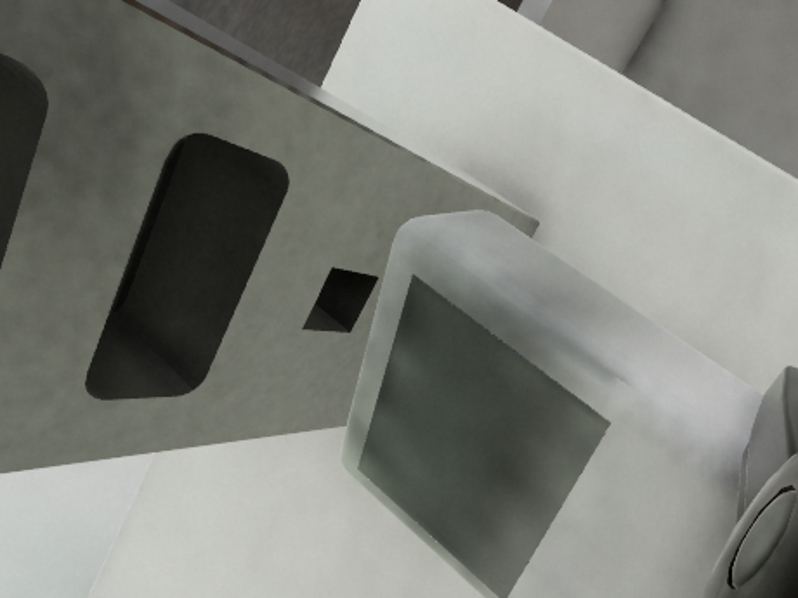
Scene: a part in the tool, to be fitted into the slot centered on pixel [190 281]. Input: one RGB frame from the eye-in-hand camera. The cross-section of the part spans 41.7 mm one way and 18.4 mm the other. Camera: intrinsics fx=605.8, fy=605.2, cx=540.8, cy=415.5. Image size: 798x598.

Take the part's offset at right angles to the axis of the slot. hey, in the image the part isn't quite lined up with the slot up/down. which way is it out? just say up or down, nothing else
up

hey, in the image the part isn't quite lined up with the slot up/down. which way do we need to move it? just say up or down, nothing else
down

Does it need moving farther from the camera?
No.

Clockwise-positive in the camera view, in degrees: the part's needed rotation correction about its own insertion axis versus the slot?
19°
